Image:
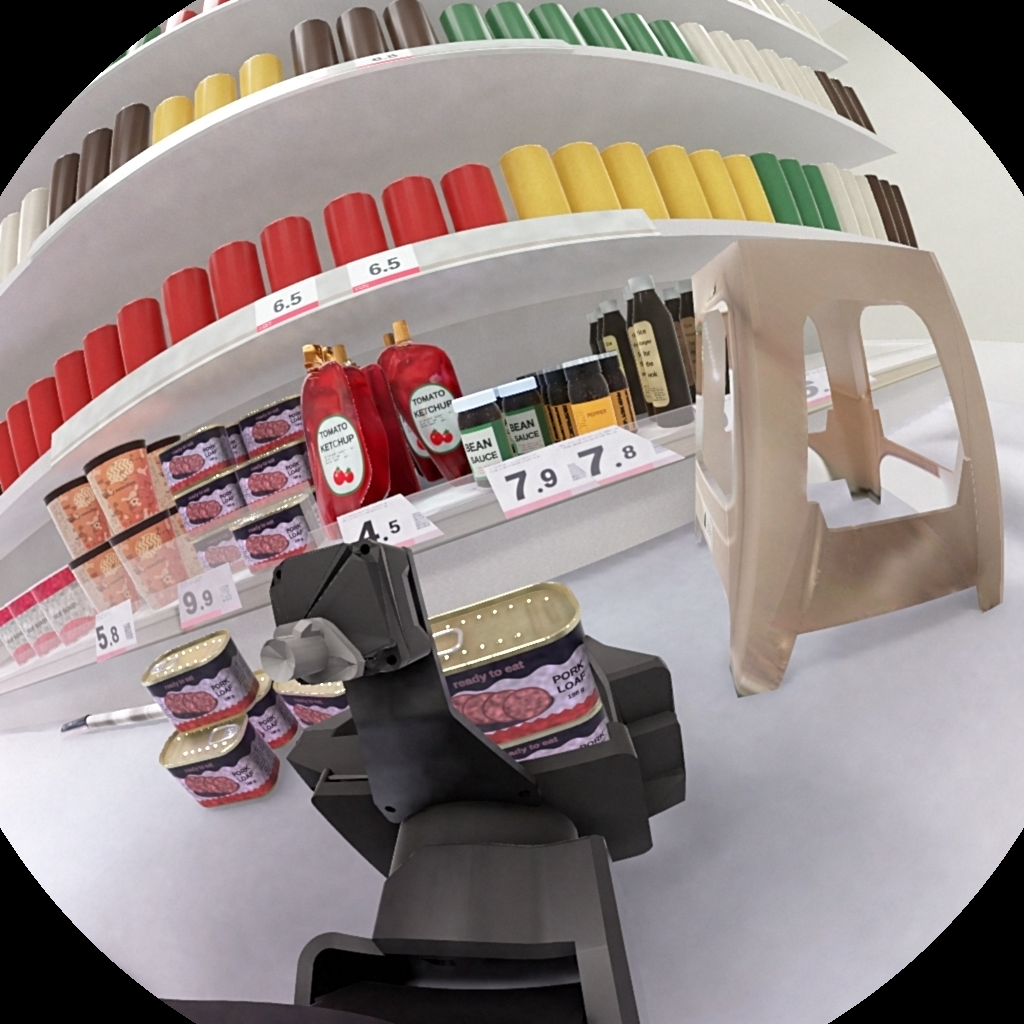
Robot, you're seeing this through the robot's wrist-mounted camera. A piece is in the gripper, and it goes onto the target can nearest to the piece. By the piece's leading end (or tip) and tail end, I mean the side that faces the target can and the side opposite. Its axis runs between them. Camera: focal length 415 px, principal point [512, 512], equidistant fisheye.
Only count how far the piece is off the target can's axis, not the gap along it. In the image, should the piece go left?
No
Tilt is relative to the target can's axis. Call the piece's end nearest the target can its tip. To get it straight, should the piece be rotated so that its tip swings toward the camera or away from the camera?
Away from the camera
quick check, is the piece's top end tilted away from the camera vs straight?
yes
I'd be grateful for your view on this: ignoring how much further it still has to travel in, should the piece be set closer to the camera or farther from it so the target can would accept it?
farther
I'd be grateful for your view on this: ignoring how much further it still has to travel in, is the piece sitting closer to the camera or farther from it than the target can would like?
closer
